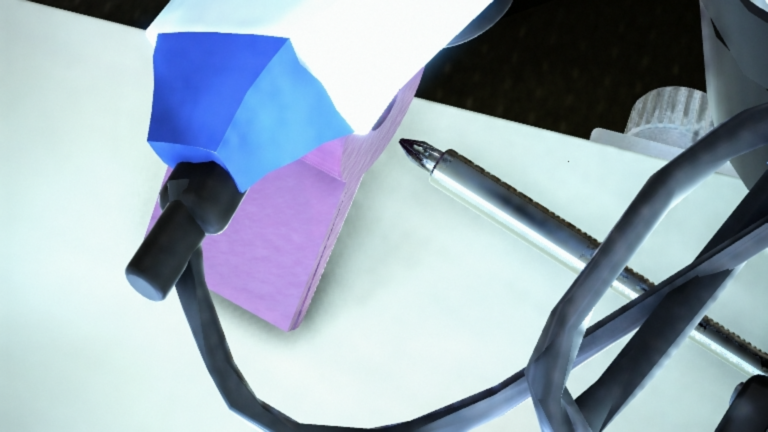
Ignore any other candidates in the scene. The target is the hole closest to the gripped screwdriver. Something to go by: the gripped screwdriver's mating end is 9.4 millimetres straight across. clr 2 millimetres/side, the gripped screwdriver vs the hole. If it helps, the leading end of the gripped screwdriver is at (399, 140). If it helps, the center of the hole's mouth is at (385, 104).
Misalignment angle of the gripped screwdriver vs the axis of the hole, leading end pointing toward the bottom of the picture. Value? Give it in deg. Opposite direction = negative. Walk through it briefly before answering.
Leading end at (399, 140)
50 mm back along its center line: (581, 254)
If it were straight, that would be at (590, 238)
The difference has a component of 18.3 px toward the bottom of the picture
At about 4.42 px/mm, that's 18.3 / 4.42 = 4.1 mm
Its back end leans asin(4.1 / 50) = 5° that way, so its leading end points toward the top of the picture
=> -5
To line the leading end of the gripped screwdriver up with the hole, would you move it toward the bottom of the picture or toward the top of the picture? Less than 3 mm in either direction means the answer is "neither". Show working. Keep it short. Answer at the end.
Leading end at (399, 140), hole at (385, 104)
Gap along the axis ≈ 6.0 mm
Pushed straight in, it lands at (377, 128)
Its miss has a component of 25.0 px toward the bottom of the picture
Scale that way ≈ 4.31 px/mm
Offset = 25.0 / 4.31 = 5.8 mm
=> Up
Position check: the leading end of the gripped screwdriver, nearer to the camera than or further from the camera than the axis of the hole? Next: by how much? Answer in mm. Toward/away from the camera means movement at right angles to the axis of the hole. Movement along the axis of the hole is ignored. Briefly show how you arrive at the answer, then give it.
Leading end at (399, 140), hole at (385, 104)
Gap along the axis ≈ 6.0 mm
Pushed straight in, it lands at (377, 128)
Its miss has a component of 4.1 px further from the camera
Scale that way ≈ 1.15 px/mm
Offset = 4.1 / 1.15 = 3.6 mm
=> Further, 3.6 mm
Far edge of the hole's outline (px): (392, 108)
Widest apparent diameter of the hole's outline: 58 px
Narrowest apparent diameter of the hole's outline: 15 px
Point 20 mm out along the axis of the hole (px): (460, 143)
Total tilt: 5°
